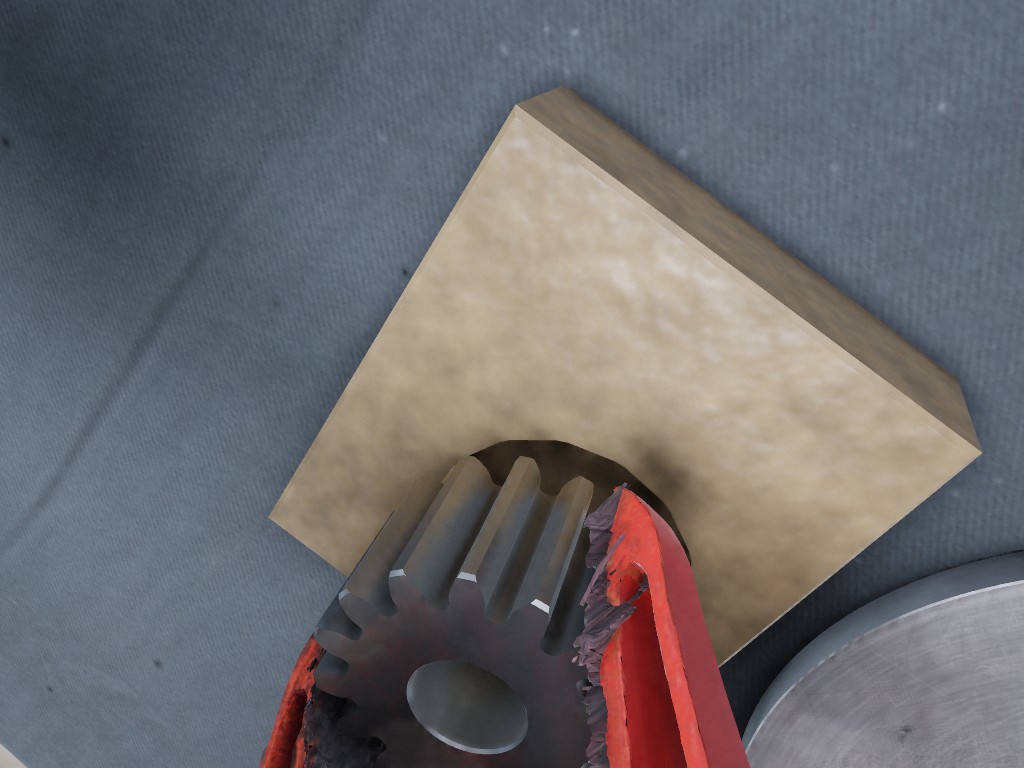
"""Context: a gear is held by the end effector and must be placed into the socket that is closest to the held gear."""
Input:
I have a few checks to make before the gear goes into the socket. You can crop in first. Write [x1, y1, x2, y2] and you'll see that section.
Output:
[250, 218, 800, 768]
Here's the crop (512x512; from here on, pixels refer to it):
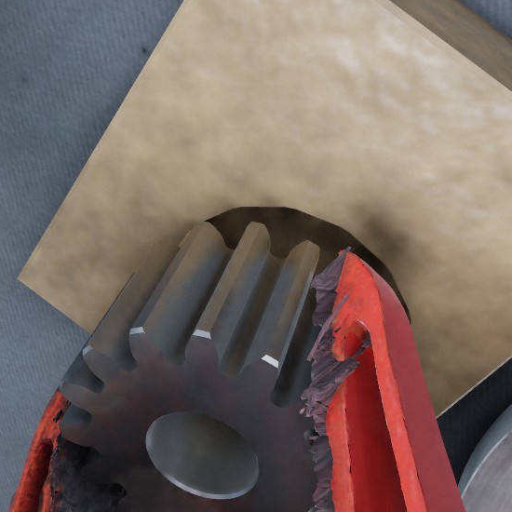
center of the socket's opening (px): x=281, y=319
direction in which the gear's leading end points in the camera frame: [0.28, -0.46, 0.84]
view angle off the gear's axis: 43 degrees
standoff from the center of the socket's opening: 9.8 mm
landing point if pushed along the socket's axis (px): x=270, y=297
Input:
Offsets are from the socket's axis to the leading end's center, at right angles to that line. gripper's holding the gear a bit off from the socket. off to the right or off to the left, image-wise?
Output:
to the left
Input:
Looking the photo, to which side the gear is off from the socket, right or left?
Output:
Left
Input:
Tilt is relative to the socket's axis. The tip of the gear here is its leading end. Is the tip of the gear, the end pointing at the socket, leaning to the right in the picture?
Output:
No
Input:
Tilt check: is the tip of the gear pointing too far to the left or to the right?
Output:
left
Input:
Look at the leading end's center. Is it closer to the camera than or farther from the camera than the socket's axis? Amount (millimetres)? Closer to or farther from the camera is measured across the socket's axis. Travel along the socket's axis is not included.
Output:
closer, 3.2 mm
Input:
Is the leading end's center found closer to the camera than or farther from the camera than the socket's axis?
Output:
closer
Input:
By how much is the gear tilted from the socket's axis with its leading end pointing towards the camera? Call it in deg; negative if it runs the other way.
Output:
2
